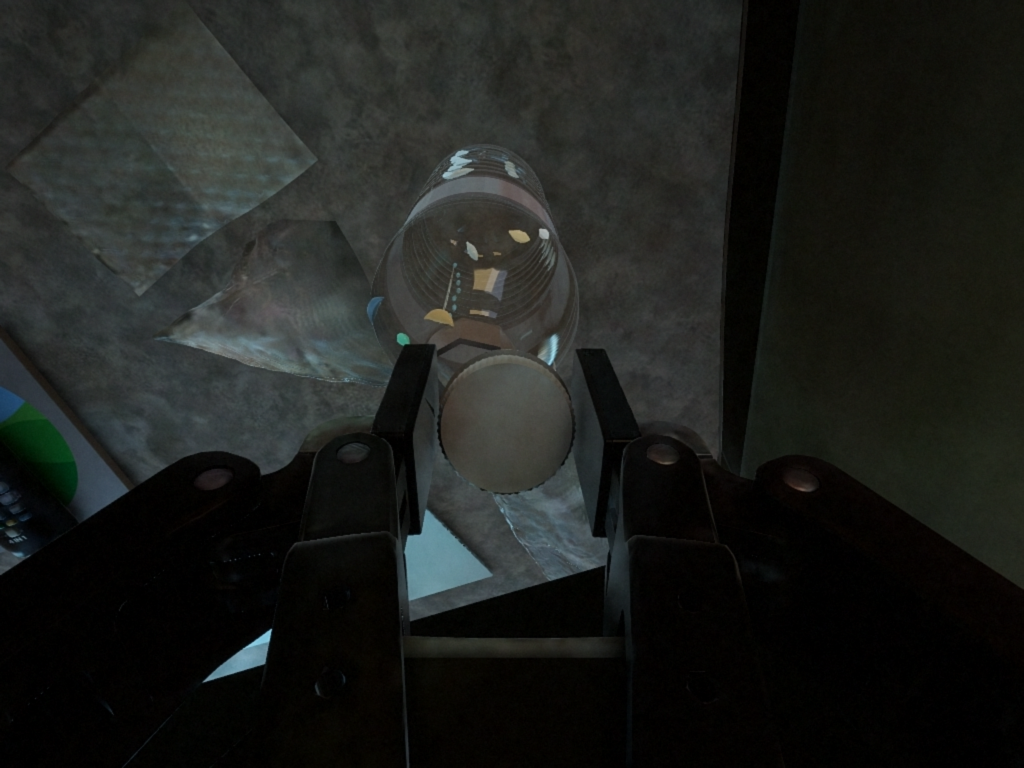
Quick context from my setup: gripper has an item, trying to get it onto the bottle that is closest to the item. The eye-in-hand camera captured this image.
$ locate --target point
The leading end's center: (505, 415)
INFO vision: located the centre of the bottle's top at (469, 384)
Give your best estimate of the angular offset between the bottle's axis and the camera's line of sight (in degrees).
30°

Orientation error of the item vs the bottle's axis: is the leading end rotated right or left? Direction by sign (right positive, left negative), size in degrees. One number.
1

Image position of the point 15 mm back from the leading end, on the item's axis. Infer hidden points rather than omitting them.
(506, 428)

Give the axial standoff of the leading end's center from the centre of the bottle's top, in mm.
8 mm

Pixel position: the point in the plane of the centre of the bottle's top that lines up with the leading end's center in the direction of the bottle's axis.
(505, 398)

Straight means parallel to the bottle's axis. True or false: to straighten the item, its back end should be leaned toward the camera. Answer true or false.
false

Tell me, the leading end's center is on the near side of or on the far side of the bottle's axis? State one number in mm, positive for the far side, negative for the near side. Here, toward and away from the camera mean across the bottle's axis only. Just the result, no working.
3
